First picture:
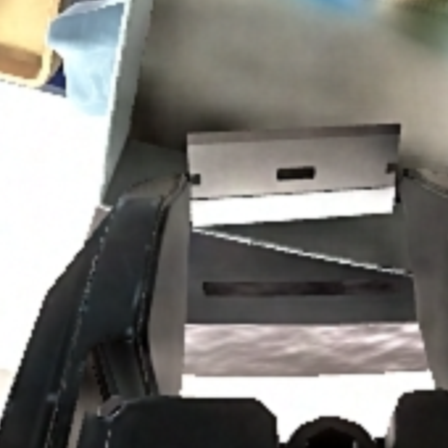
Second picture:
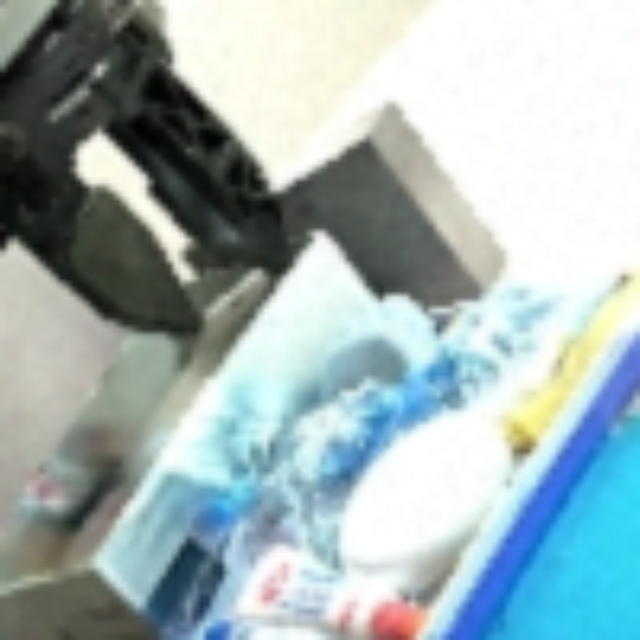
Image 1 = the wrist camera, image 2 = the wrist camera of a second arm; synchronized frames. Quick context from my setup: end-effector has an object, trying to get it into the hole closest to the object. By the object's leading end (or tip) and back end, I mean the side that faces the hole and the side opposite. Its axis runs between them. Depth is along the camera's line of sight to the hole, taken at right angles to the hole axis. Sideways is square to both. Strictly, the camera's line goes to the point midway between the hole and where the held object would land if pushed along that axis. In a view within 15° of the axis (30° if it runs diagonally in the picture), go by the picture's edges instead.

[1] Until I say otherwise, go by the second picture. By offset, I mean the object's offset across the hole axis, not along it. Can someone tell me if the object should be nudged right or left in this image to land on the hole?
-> It should be nudged left.

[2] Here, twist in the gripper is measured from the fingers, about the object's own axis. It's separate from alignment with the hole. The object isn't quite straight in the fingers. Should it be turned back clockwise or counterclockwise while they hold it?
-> It should be turned back clockwise, 6.1 degrees.

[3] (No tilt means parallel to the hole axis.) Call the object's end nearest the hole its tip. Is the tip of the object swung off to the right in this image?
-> No.

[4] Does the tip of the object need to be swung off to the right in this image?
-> Yes.

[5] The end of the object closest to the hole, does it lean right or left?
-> It leans left.

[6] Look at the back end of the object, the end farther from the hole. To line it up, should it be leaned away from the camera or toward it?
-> Toward it

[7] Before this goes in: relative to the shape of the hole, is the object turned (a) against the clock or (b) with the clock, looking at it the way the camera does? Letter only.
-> a

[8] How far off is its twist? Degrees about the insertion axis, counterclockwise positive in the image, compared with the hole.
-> +6.9
